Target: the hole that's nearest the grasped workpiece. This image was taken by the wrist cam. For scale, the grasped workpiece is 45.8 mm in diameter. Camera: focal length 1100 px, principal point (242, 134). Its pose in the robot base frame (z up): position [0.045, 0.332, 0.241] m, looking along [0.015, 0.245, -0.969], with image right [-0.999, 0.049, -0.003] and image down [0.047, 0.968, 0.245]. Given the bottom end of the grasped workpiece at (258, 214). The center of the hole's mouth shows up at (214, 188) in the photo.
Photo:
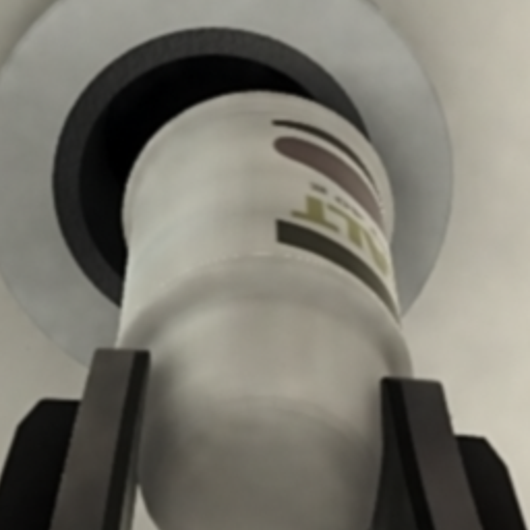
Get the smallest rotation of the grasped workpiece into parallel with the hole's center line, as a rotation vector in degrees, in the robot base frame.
[10, -1, 0]
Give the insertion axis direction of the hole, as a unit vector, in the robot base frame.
[0.00, 0.00, -1.00]
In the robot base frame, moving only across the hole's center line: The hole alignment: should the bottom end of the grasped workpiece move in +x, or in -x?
+x
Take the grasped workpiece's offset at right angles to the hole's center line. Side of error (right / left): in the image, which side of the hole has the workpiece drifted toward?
Right
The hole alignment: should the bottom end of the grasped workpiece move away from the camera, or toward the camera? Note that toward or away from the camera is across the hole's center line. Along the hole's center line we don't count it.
toward
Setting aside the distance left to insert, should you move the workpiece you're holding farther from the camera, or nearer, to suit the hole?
Nearer
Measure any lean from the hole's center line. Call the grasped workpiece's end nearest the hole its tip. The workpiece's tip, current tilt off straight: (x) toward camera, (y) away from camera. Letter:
x
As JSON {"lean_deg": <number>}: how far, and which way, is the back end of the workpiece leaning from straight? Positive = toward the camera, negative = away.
{"lean_deg": -10}
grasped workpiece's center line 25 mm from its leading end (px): (259, 293)
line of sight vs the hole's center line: 17 degrees
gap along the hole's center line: 5.0 mm
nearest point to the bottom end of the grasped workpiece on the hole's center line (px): (213, 196)
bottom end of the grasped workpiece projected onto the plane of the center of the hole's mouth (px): (257, 205)
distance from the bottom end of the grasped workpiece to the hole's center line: 8.2 mm
